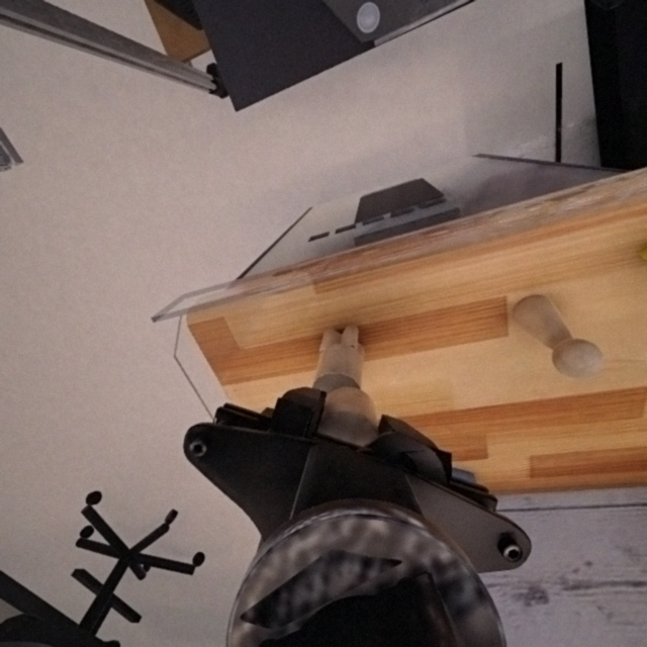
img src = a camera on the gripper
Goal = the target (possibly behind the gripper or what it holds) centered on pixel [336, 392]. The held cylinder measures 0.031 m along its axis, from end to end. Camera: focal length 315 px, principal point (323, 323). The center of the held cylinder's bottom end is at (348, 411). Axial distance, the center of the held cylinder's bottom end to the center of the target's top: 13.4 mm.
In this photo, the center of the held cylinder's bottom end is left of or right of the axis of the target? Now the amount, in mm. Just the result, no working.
8 mm right
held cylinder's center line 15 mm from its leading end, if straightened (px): (346, 433)
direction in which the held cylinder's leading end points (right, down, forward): [0.12, -0.17, 0.98]
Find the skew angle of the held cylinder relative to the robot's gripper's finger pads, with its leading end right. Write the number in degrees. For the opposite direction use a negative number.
-0.2
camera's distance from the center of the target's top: 18.6 cm
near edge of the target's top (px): (338, 373)
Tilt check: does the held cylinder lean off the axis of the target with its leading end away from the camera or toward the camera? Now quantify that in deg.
19.4° away
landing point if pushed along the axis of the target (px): (350, 394)
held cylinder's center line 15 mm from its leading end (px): (347, 425)
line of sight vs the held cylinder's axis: 25.4°
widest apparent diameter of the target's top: 50 px
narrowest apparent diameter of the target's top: 38 px
